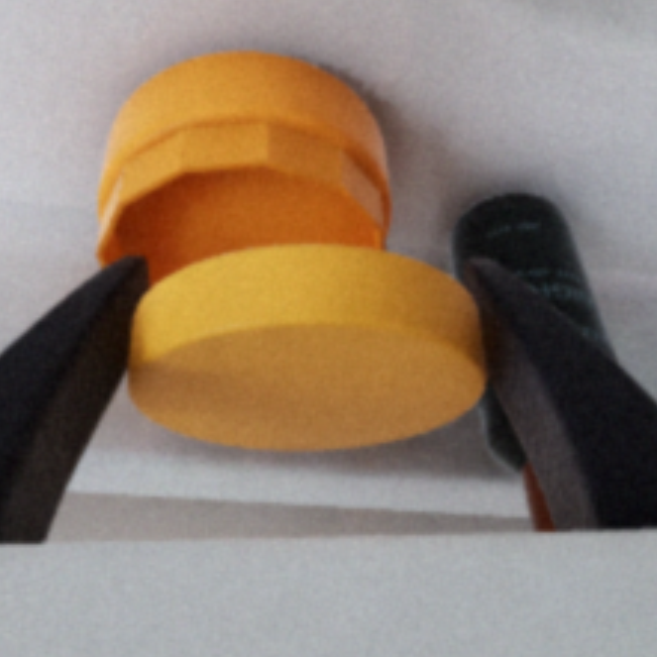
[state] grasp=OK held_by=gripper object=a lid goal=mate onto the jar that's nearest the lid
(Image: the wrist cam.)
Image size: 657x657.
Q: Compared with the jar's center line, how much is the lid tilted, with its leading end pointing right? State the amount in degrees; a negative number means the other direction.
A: 0

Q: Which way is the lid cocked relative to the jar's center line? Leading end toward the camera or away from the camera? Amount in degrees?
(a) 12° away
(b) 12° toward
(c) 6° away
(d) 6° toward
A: b

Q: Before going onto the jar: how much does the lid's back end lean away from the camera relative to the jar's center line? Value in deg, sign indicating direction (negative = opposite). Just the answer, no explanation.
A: 12

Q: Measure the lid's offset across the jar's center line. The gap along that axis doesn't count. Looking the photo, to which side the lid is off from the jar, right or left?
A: Right

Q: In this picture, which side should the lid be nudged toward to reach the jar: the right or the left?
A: It should be nudged toward the left.
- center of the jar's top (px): [245, 268]
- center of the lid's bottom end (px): [307, 327]
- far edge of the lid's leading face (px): [302, 388]
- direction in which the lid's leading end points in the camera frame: [-0.03, -0.84, 0.54]
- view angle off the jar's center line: 49°
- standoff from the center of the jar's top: 17.1 mm
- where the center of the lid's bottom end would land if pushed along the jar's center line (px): [305, 267]
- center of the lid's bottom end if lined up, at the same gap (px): [243, 328]
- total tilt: 12°
